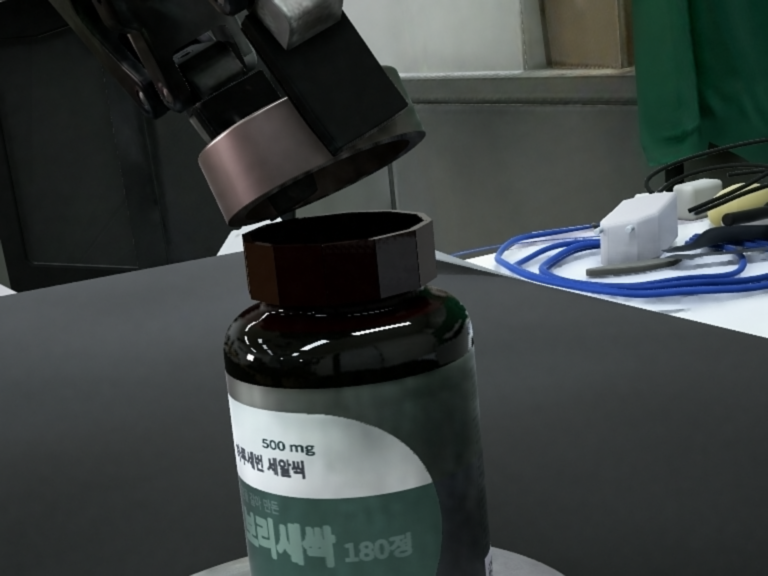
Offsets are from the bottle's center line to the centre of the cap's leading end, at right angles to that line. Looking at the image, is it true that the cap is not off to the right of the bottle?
Yes
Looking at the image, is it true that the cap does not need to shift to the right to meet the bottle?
No
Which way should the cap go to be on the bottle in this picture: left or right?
right
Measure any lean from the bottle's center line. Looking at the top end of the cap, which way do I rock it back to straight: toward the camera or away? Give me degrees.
Toward the camera, 16°
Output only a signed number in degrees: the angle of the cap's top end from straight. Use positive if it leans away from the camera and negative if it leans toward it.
16
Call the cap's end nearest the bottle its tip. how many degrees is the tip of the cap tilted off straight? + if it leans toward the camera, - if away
+16°
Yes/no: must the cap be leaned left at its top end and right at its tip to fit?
no
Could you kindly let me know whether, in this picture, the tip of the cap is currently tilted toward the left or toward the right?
The tip is tilted toward the right.
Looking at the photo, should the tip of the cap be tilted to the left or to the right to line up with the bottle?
To the left.
